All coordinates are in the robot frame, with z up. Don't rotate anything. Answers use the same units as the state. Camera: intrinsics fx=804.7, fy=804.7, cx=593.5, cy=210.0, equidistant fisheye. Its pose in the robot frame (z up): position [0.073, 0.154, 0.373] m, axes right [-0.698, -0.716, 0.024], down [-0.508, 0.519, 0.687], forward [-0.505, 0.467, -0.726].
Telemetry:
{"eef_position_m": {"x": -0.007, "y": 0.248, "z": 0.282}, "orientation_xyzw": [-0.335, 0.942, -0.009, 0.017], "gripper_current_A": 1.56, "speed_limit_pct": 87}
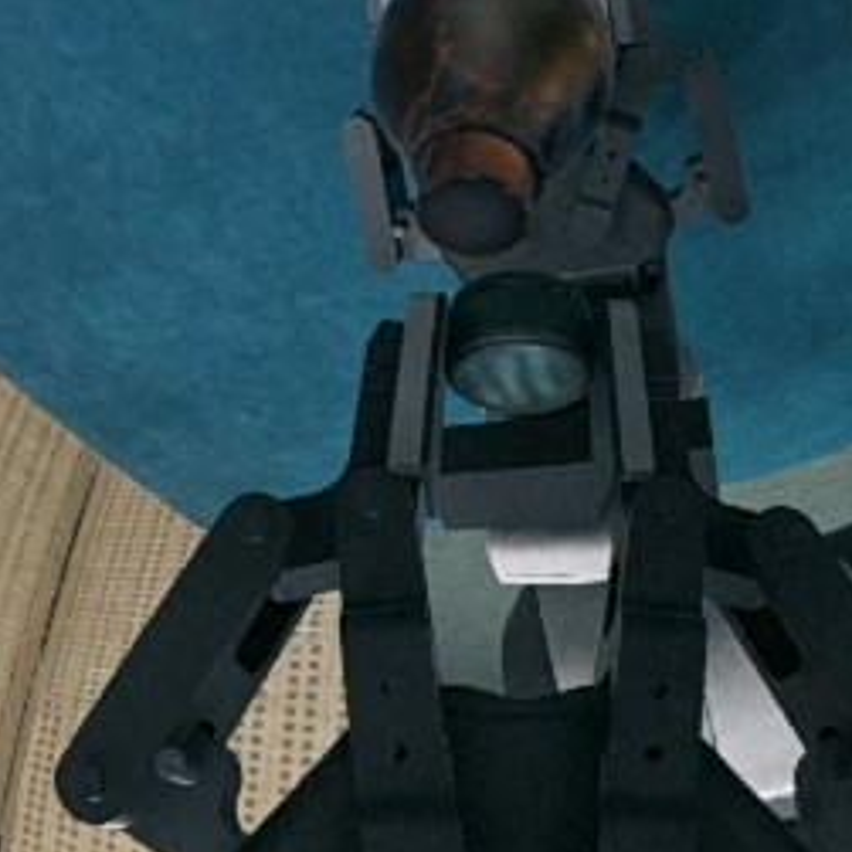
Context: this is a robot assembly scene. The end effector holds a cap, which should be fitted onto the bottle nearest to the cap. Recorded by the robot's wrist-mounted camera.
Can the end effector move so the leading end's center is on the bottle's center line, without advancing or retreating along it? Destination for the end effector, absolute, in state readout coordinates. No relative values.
{"x": 0.004, "y": 0.253, "z": 0.282}

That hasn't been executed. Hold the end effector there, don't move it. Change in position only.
{"x": 0.000, "y": 0.000, "z": 0.000}
